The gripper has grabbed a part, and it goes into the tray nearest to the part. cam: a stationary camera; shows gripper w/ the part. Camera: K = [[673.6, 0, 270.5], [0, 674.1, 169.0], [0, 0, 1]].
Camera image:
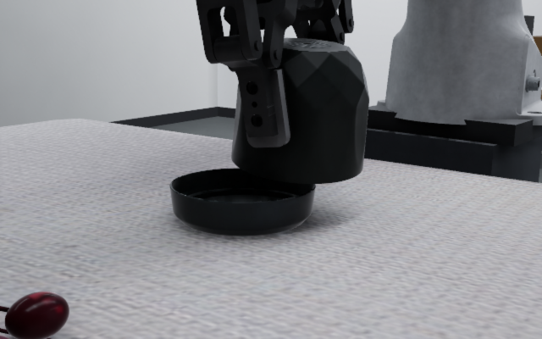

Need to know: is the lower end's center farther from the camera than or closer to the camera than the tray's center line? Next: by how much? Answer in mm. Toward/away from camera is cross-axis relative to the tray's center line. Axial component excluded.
Can't tell exactly from this view: probably between 1 mm farther and 11 mm farther. I'd look again from closer, or from another side.
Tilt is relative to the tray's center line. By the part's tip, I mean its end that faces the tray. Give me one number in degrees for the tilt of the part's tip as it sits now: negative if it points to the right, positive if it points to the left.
+3°
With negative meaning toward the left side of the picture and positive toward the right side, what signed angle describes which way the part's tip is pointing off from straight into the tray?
-3°
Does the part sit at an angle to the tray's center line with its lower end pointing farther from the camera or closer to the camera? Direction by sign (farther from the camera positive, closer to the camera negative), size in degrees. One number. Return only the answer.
7
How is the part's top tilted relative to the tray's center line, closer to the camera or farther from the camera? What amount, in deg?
closer, 7 deg
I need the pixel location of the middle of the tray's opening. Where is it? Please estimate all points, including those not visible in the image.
(243, 183)
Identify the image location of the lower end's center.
(297, 160)
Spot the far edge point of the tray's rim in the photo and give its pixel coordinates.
(245, 168)
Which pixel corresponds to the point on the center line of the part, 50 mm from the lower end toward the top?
(304, 72)
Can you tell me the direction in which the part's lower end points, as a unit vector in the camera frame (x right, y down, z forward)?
[-0.07, 0.94, 0.33]
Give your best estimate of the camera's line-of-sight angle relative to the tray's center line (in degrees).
76 deg
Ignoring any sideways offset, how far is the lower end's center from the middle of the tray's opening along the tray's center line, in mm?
12 mm
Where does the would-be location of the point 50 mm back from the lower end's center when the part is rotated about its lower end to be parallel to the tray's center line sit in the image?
(298, 71)
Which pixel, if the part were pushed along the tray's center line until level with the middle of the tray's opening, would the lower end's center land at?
(296, 181)
